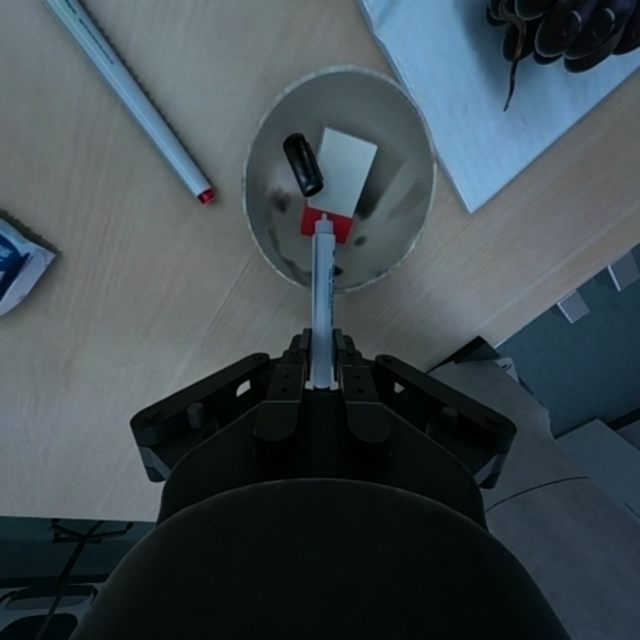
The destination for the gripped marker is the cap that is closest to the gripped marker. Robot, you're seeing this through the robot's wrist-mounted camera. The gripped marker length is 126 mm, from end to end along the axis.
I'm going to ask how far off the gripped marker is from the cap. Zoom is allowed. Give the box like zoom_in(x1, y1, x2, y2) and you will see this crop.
zoom_in(270, 170, 400, 300)
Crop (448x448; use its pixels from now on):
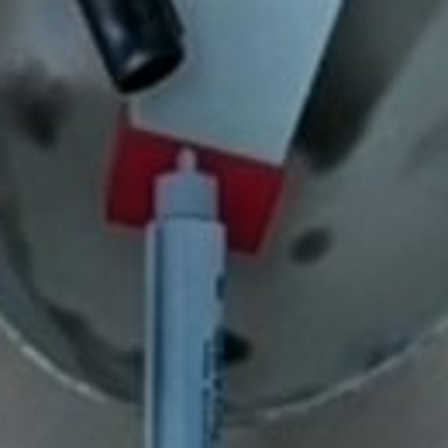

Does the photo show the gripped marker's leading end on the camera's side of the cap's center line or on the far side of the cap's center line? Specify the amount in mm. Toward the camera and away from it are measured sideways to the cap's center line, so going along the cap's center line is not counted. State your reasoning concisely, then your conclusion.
Leading end at [187, 149], cap at [151, 74]
Gap along the axis ≈ 15.9 mm
Pushed straight in, it lands at [151, 63]
Its miss has a component of 9.1 px towards the camera
Scale that way ≈ 1.84 px/mm
Offset = 9.1 / 1.84 = 4.9 mm
So: 4.9 mm to the camera's side

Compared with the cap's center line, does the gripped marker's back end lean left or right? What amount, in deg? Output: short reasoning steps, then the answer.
Leading end at [187, 149]
50 mm back along its center line: [183, 418]
If it were straight, that would be at [290, 396]
The difference has a component of 106.2 px left
At about 5.01 px/mm, that's 106.2 / 5.01 = 21.2 mm
Its back end leans asin(21.2 / 50) = 25° that way, so its leading end points right
So: 25° left

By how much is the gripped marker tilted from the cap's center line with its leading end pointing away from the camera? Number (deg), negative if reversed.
3

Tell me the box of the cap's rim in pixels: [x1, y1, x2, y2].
[121, 53, 182, 93]

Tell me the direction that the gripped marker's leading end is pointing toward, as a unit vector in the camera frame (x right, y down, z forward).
[0.01, -0.98, -0.22]
